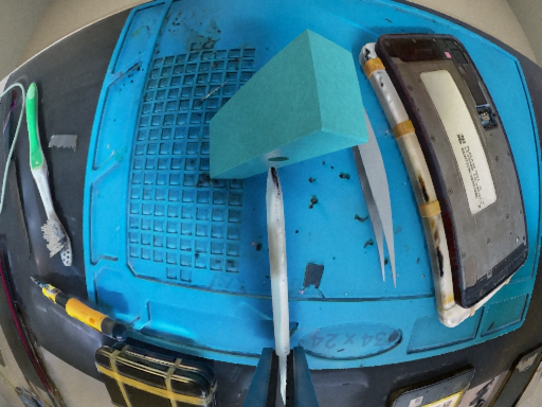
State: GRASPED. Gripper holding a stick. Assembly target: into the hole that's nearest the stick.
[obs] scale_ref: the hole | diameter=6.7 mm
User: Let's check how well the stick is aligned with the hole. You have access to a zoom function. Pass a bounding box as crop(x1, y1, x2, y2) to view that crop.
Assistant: crop(210, 140, 340, 270)
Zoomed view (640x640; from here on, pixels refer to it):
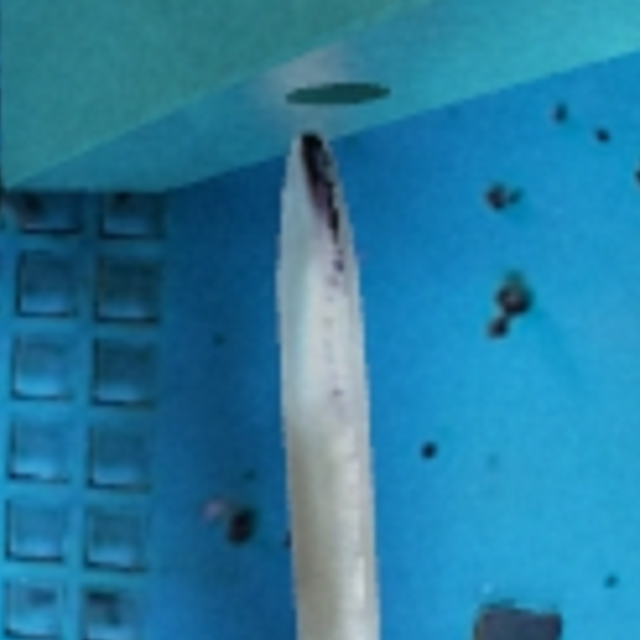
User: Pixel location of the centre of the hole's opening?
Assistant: (337, 94)
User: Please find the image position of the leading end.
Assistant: (309, 133)
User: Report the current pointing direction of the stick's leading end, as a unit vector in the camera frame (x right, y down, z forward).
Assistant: [-0.06, -0.99, -0.10]
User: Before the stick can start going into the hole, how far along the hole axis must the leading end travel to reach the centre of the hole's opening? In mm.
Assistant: 1 mm
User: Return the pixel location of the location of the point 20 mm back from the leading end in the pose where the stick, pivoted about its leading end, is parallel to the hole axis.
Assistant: (326, 417)
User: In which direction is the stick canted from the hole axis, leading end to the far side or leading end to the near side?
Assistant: Near side
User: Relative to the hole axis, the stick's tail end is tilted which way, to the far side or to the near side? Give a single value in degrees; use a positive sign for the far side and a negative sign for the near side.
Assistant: 7
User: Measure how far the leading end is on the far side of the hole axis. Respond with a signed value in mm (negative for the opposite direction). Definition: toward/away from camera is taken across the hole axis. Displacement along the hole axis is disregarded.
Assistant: 9
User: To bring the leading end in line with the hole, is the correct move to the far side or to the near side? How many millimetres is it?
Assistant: Near side, 9 mm
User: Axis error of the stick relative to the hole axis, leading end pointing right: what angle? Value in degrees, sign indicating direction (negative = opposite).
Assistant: 0
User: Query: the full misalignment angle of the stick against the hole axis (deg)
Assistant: 7 deg
